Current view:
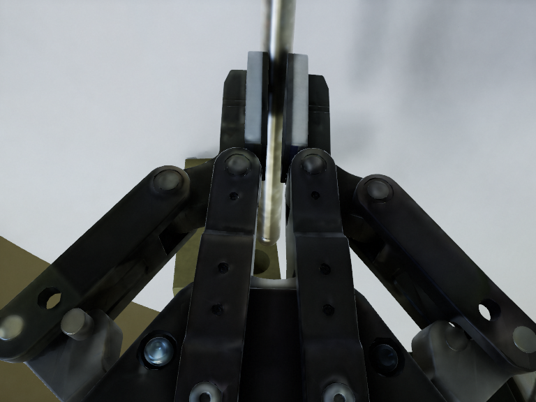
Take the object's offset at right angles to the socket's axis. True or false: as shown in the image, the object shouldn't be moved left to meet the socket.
False
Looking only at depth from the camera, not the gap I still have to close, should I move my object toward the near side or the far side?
Toward the far side.
